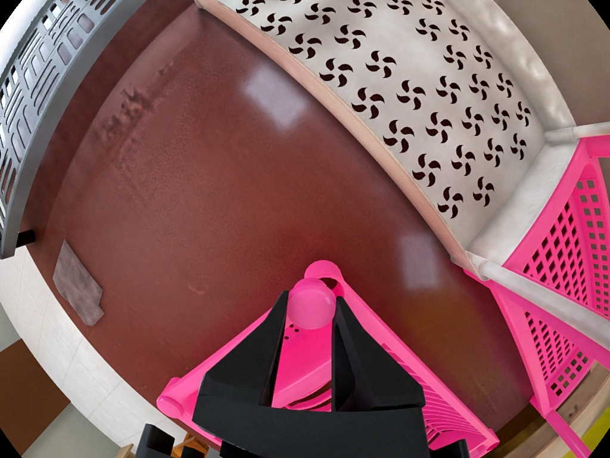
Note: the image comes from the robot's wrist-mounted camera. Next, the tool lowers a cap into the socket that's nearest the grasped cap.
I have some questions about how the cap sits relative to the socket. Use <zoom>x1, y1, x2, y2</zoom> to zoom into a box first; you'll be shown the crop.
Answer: <zoom>260, 220, 370, 330</zoom>
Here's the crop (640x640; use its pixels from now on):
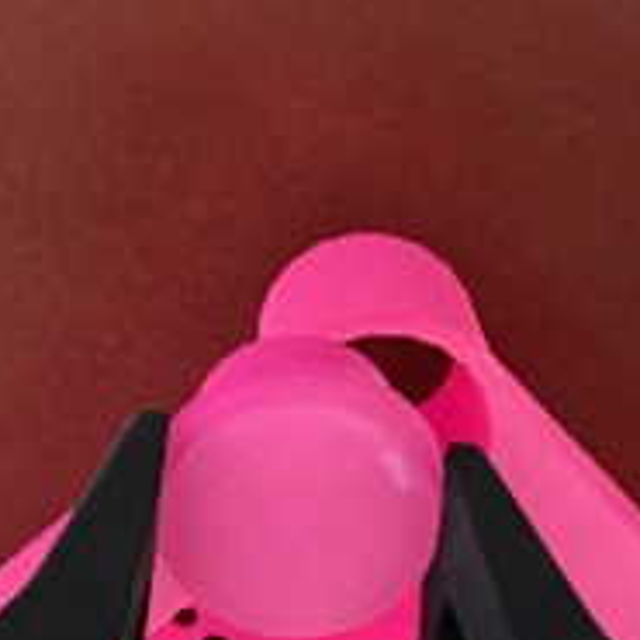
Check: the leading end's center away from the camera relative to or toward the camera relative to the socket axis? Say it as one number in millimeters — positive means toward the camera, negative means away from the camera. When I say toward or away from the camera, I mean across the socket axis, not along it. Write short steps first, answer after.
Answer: Leading end at (295,426), socket at (384,435)
Gap along the axis ≈ 1.7 mm
Pushed straight in, it lands at (294,419)
Its miss has a component of 24.2 px toward the camera
Scale that way ≈ 8.3 px/mm
Offset = 24.2 / 8.3 = 2.9 mm
=> 2.9
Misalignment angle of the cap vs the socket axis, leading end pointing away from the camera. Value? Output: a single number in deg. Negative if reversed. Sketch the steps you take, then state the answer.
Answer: If it were straight, the cap would be seen about 24° from end-on
It's seen about 29° from end-on
Its tail end leans 29 - 24 = 5° away from the camera, so its leading end points toward the camera
=> -5
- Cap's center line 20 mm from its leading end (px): (298,527)
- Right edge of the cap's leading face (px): (397,416)
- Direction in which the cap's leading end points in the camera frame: [0.00, -0.25, 0.97]
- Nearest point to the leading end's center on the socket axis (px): (385,442)
